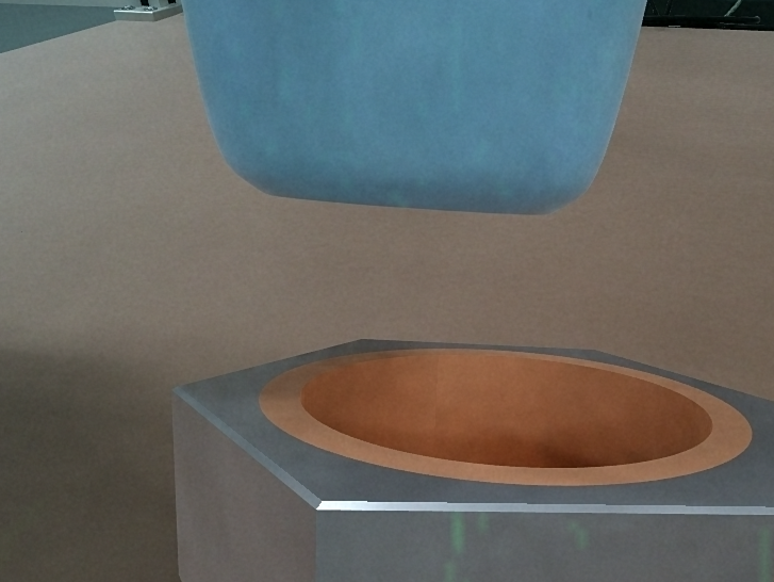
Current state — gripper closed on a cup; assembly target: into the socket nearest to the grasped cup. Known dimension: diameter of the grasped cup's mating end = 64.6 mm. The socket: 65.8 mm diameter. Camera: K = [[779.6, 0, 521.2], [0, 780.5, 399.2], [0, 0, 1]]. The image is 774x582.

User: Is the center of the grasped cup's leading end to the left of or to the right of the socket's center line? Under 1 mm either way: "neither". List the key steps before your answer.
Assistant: Leading end at (411, 204), socket at (508, 397)
Gap along the axis ≈ 29.5 mm
Pushed straight in, it lands at (404, 385)
Its miss has a component of 104.3 px left
Scale that way ≈ 6.05 px/mm
Offset = 104.3 / 6.05 = 17.2 mm
Answer: Left

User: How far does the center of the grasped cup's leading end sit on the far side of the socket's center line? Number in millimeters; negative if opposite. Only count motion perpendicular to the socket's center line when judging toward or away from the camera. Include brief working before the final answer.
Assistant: Leading end at (411, 204), socket at (508, 397)
Gap along the axis ≈ 29.5 mm
Pushed straight in, it lands at (404, 385)
Its miss has a component of 6.5 px to the far side
Scale that way ≈ 1.52 px/mm
Offset = 6.5 / 1.52 = 4.3 mm
Answer: 4.3

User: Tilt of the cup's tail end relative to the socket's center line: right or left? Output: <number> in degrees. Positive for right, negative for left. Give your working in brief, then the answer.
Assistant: Leading end at (411, 204)
20 mm back along its center line: (416, 68)
If it were straight, that would be at (417, 68)
The difference has a component of 0.4 px left
At about 6.68 px/mm, that's 0.4 / 6.68 = 0.1 mm
Its tail end leans asin(0.1 / 20) = 0° that way
Answer: 0
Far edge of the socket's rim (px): (500, 356)
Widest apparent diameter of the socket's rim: 411 px
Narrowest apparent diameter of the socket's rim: 109 px
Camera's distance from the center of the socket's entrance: 12.8 cm
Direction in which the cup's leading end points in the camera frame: [-0.07, 0.96, 0.26]
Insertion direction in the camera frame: [-0.08, 0.96, 0.26]
